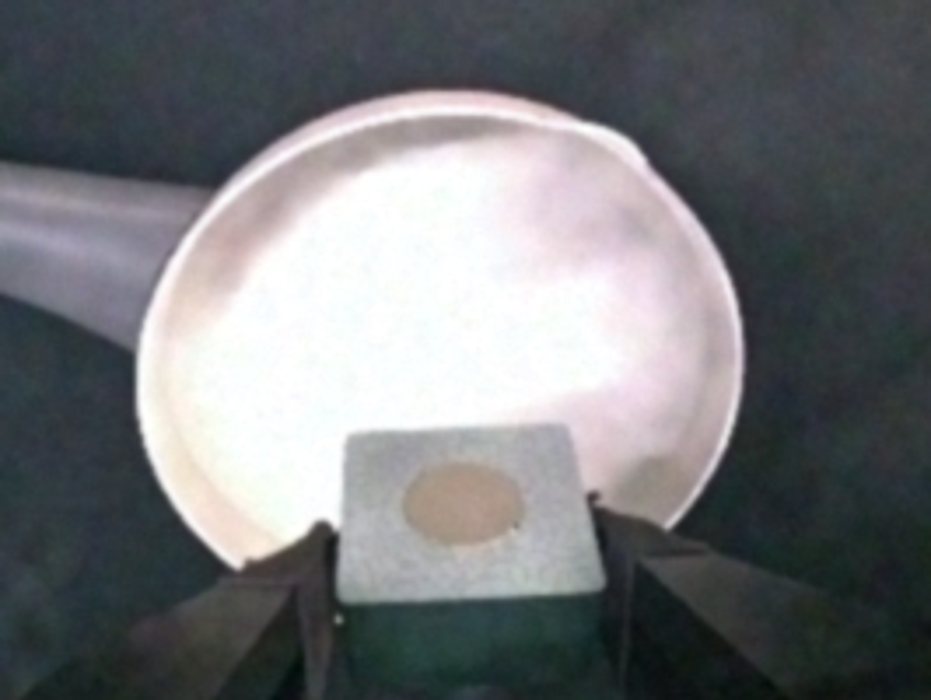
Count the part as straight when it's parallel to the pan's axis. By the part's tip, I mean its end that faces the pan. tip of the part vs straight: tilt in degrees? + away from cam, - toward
-4°
